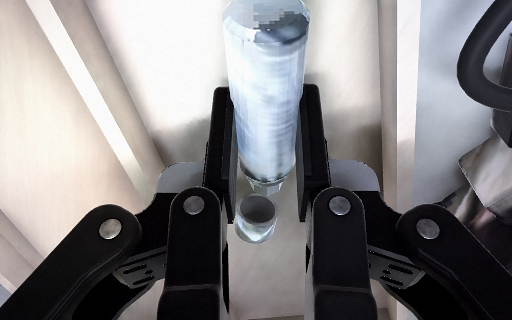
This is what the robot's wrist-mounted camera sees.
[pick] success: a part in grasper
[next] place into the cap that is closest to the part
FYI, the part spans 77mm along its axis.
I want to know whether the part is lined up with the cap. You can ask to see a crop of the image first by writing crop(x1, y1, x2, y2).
crop(140, 40, 360, 260)
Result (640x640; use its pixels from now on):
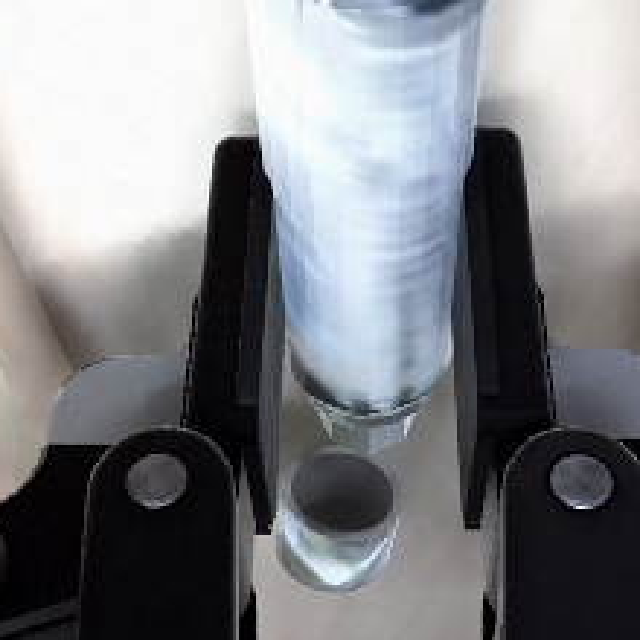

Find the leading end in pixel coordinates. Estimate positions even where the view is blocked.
(367, 411)

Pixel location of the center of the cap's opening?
(342, 491)

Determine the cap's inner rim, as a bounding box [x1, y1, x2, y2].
[291, 452, 393, 533]

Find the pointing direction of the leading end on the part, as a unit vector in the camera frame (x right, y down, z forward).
[0.02, 0.59, 0.81]

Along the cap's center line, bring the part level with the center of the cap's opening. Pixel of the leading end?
(353, 475)

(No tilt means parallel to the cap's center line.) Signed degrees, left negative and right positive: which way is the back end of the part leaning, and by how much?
-7°

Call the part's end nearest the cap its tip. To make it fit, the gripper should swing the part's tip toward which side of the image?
Left

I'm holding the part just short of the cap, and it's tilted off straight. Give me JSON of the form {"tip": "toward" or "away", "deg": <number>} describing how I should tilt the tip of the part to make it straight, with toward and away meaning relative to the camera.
{"tip": "toward", "deg": 13}

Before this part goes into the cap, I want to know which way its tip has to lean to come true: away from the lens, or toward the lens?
Toward the lens

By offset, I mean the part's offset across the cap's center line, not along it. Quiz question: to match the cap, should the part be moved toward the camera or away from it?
Toward it

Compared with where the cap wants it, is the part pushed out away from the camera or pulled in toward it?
Pushed out
